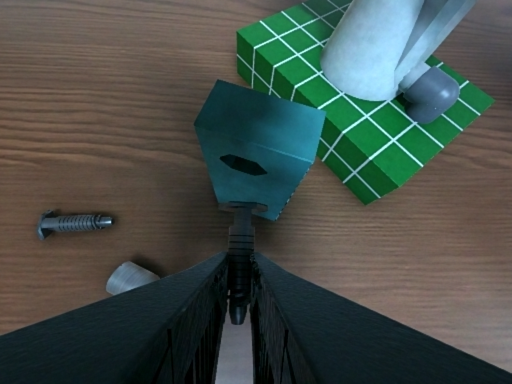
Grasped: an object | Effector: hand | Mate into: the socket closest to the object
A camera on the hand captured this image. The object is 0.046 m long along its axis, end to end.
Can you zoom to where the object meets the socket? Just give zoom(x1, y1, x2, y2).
zoom(90, 90, 330, 330)
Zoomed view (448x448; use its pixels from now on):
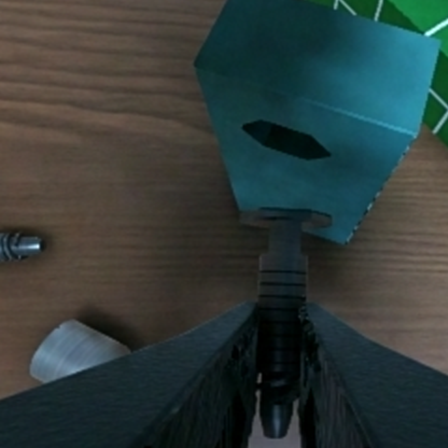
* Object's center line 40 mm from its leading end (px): (276, 401)
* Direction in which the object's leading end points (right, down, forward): [0.03, -0.96, 0.27]
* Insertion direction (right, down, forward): [0.31, -0.88, 0.36]
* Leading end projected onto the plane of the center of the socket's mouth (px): (309, 149)
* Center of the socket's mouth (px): (285, 141)
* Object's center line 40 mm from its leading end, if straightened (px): (220, 395)
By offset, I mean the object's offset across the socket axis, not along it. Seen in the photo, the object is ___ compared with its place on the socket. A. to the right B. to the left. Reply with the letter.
A
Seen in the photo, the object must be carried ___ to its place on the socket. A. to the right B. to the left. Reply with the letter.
B
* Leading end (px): (286, 212)
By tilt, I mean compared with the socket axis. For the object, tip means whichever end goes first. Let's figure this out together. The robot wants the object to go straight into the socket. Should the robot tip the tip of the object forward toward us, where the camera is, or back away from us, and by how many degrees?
Back away from us, 4 degrees.
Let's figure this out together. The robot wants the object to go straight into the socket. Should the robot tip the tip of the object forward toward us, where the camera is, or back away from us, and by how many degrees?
Back away from us, 4 degrees.
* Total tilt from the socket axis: 17 deg
